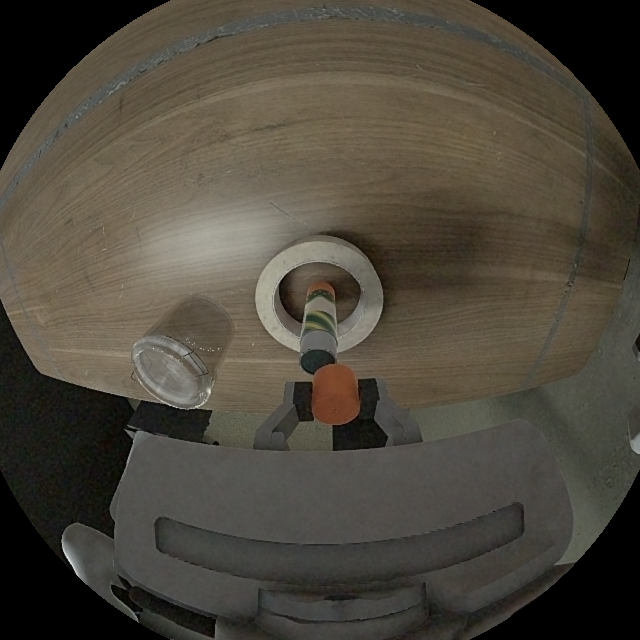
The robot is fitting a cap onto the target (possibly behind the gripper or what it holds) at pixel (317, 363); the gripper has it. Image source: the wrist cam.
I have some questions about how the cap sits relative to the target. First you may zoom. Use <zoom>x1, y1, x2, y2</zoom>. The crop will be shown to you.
<zoom>270, 340, 390, 460</zoom>
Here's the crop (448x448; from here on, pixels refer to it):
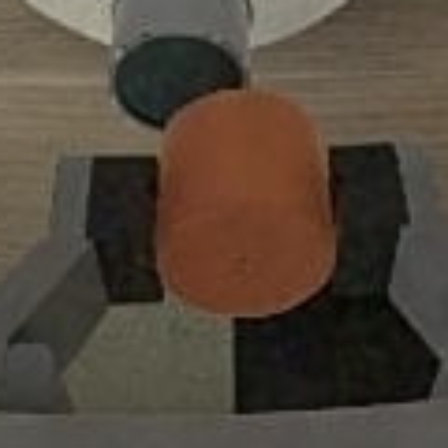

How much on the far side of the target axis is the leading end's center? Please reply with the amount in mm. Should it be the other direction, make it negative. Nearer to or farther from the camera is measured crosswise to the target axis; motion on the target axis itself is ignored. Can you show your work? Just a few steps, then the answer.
Leading end at (240, 153), target at (178, 85)
Gap along the axis ≈ 11.2 mm
Pushed straight on, it lands at (238, 106)
Its miss has a component of 20.1 px away from the camera
Scale that way ≈ 4.28 px/mm
Offset = 20.1 / 4.28 = 4.7 mm
=> +4.7

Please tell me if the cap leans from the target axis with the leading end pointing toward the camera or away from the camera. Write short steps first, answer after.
If it were straight, the cap would be seen about 47° from end-on
It's seen about 41° from end-on
Its tail end leans 47 - 41 = 6° toward the camera, so its leading end points away from the camera
=> away
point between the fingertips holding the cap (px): (243, 168)
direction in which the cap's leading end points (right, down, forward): [0.02, -0.45, 0.89]
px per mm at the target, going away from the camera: 4.4
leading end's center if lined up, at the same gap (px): (176, 132)
